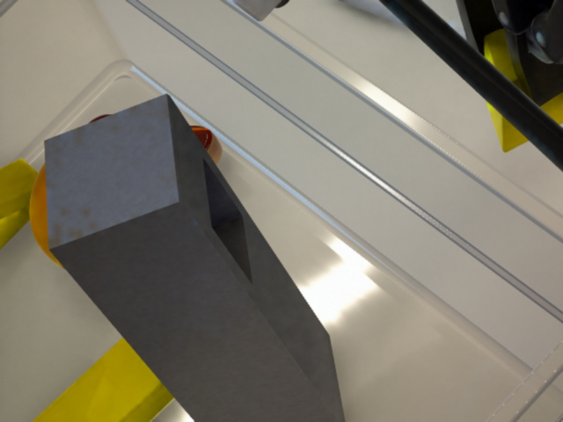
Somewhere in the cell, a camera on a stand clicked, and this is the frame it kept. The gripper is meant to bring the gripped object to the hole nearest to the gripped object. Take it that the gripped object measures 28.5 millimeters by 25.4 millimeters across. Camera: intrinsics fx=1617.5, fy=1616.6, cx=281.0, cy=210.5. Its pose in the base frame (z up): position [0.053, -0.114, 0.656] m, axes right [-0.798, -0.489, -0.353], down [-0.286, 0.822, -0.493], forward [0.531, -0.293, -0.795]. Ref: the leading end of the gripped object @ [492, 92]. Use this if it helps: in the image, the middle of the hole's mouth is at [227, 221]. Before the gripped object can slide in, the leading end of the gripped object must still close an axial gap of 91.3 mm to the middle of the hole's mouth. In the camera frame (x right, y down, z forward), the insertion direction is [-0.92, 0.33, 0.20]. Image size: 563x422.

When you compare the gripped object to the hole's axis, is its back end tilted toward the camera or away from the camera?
away
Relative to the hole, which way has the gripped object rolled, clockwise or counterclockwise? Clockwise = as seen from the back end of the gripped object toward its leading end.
clockwise
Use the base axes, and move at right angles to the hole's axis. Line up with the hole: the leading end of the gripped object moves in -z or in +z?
-z
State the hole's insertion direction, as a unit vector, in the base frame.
[0.75, 0.66, 0.00]
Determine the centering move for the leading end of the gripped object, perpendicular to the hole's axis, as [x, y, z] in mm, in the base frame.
[-6.5, 7.3, -2.4]
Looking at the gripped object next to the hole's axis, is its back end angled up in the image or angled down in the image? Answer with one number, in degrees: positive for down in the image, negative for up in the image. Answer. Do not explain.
+9.8
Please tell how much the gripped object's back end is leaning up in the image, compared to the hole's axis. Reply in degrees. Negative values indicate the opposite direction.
-9.8
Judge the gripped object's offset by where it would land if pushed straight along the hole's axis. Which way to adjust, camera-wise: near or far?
Near.
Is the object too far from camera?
Yes
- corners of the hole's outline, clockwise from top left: [202, 156], [242, 215], [253, 285], [211, 227]
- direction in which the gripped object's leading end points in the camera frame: [-0.98, 0.18, -0.01]
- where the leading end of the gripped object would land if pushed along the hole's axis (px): [220, 192]
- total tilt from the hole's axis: 15.6 deg
